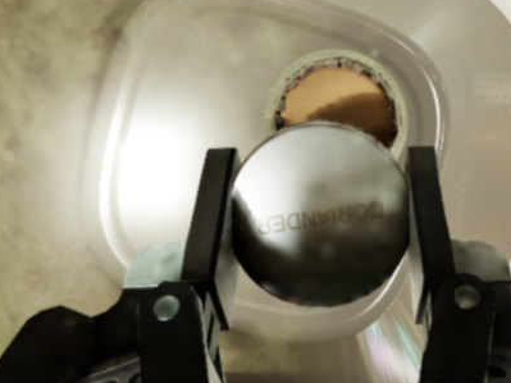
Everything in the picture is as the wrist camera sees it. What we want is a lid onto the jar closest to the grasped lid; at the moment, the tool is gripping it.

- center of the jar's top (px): (335, 126)
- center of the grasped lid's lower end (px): (321, 207)
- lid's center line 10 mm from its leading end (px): (320, 214)
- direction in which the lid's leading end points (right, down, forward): [-0.03, -0.09, 1.00]
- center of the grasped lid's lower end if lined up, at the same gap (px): (335, 129)
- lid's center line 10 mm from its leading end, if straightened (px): (320, 217)
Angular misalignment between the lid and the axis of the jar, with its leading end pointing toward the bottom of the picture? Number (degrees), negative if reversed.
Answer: 4
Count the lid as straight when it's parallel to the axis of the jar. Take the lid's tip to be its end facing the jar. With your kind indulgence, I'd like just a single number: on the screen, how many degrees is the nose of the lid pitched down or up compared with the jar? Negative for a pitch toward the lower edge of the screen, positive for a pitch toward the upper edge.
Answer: -4°
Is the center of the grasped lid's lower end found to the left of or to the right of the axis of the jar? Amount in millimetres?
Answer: 3.5 mm left
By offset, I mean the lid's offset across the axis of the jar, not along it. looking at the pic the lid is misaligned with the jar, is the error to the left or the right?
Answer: to the left
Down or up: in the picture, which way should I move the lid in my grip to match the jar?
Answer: up
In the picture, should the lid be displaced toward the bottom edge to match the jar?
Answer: No
